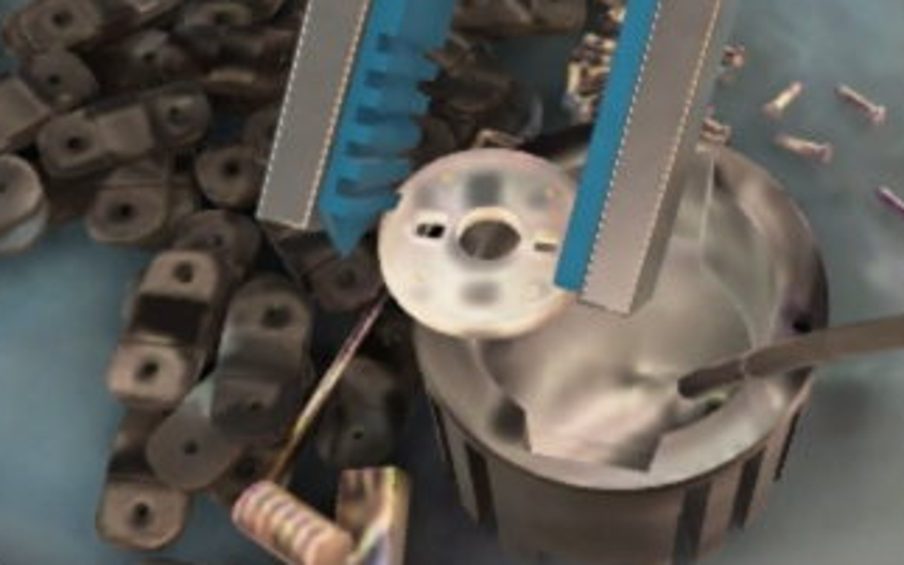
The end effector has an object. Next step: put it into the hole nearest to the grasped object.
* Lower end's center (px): (489, 245)
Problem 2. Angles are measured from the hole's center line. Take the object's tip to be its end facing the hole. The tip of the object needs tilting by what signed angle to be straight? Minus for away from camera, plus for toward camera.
-5°
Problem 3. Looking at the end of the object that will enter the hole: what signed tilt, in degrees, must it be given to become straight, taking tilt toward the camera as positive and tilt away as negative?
-5°
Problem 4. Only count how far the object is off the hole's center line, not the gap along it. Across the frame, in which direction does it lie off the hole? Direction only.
left
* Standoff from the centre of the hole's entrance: 3 mm
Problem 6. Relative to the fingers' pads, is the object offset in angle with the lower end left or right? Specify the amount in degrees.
Unclear from this view: somewhere between 17 degrees left and 12 degrees right. A closer look or another angle would help.
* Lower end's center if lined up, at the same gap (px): (625, 281)
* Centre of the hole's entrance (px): (624, 291)
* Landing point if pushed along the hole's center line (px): (491, 256)
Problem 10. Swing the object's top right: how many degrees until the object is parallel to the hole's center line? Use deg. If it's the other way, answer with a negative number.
-2
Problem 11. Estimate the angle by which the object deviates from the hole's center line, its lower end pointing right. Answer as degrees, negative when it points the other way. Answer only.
-2
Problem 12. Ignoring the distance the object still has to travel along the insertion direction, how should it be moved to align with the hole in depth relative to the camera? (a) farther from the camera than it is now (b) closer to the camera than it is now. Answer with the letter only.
b
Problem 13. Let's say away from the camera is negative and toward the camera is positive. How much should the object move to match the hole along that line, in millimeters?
+6 mm
